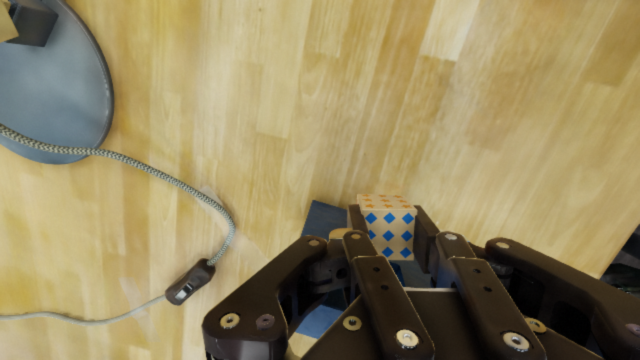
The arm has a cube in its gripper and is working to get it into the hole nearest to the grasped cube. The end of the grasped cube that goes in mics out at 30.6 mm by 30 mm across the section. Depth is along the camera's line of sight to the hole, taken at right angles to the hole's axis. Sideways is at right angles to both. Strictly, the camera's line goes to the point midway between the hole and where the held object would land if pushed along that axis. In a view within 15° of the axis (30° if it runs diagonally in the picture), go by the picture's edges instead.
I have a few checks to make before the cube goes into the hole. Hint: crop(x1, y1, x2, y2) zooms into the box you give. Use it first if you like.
crop(280, 180, 430, 330)
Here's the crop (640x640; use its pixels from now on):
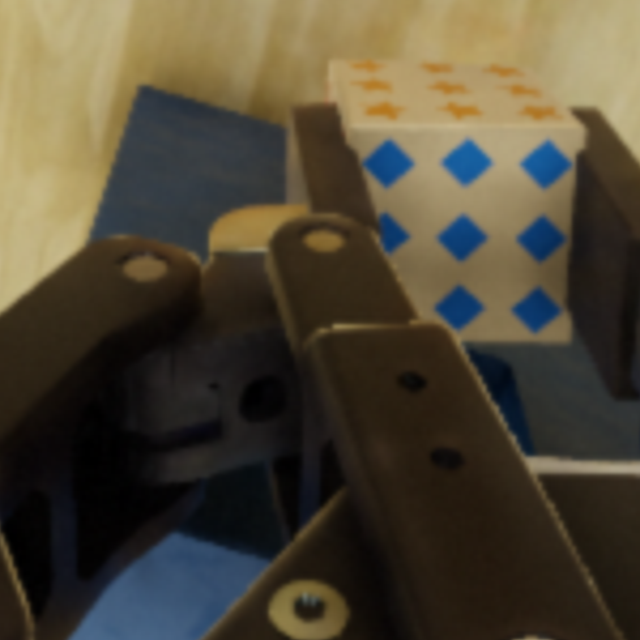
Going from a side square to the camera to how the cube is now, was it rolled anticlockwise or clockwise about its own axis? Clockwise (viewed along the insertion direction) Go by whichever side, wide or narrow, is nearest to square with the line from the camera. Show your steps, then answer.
Across its leading end, its midline runs from (328, 291) to (540, 299)
Square to the camera, that would run from (328, 281) to (543, 310)
So it's rolled about 12° anticlockwise
=> anticlockwise
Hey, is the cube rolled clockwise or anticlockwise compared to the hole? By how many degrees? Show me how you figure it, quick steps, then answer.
Across its leading end, its midline runs from (328, 291) to (540, 299)
Matched to the hole, that would run from (327, 288) to (541, 302)
So it's rolled about 4° anticlockwise
=> 4° anticlockwise
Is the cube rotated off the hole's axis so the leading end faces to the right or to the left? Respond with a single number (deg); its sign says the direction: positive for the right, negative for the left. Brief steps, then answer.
Leading end at (433, 295)
30 mm back along its center line: (450, 93)
If it were straight, that would be at (510, 113)
The difference has a component of 63.7 px to the left
At about 7.67 px/mm, that's 63.7 / 7.67 = 8.3 mm
Its rear end leans asin(8.3 / 30) = 16° that way, so its leading end points to the right
=> 16
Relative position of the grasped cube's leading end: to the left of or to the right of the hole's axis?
left
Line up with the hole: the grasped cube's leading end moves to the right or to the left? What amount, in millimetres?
3.8 mm right
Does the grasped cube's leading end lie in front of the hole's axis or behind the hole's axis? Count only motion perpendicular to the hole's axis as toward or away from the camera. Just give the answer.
behind
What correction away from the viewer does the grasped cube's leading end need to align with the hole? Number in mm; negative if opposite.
-2.6
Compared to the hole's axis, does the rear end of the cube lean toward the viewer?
no
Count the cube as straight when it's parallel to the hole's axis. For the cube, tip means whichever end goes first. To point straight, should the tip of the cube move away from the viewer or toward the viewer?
away
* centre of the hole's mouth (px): (420, 398)
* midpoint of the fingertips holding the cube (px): (439, 169)
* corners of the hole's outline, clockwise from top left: (311, 301), (512, 361), (550, 513), (310, 440)
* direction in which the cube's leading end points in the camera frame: [-0.03, 0.98, 0.22]
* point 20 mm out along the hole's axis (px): (469, 284)
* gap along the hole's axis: 14.6 mm
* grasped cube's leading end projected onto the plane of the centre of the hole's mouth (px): (399, 376)
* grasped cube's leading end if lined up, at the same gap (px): (455, 316)
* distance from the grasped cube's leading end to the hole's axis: 4.6 mm
